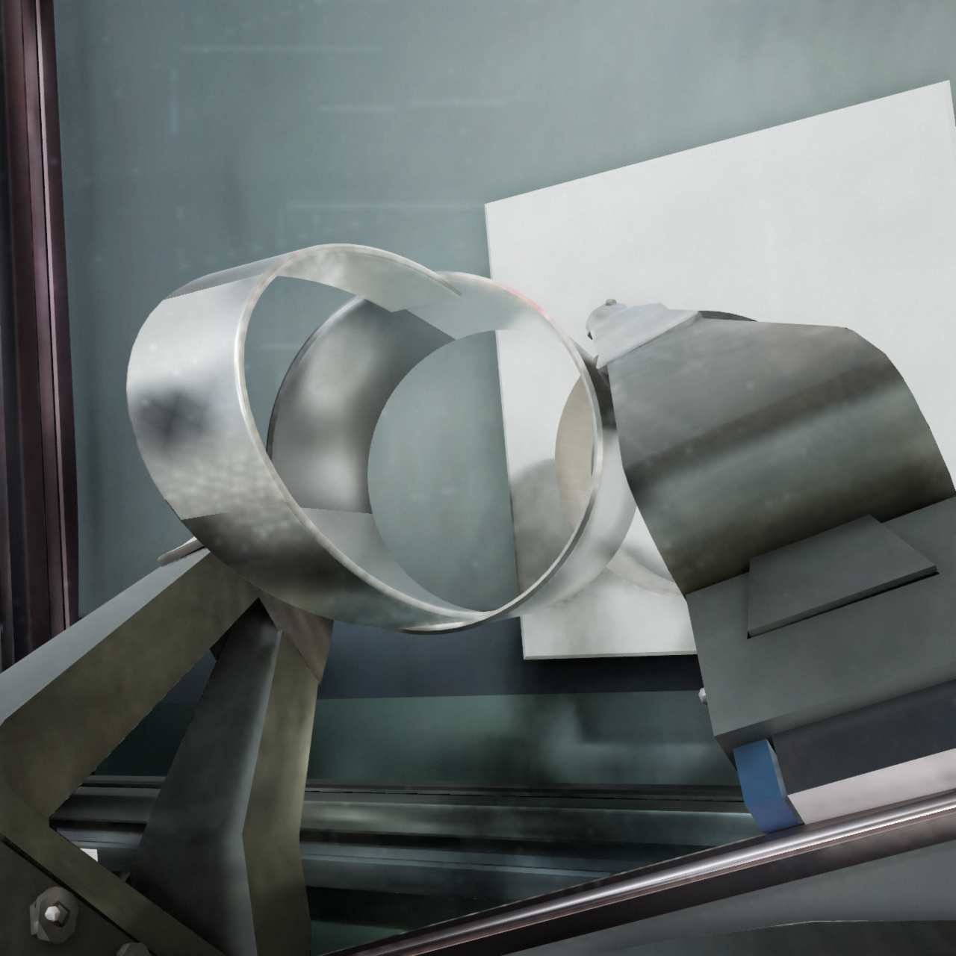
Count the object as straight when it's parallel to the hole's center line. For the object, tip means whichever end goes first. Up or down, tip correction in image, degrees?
Up 2.8°
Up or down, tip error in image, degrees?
Down 2.8°
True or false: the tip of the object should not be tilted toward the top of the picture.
False
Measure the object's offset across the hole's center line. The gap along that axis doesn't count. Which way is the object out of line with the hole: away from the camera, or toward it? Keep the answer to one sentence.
It is out of line away from the camera.
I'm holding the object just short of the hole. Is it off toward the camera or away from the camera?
It's off away from the camera.
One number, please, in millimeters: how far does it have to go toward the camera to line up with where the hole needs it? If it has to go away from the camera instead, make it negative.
+25.5 mm
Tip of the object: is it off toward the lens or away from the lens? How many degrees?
Away from the lens, 5.3°
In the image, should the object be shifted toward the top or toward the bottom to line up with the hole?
Toward the top
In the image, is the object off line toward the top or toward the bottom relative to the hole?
Toward the bottom
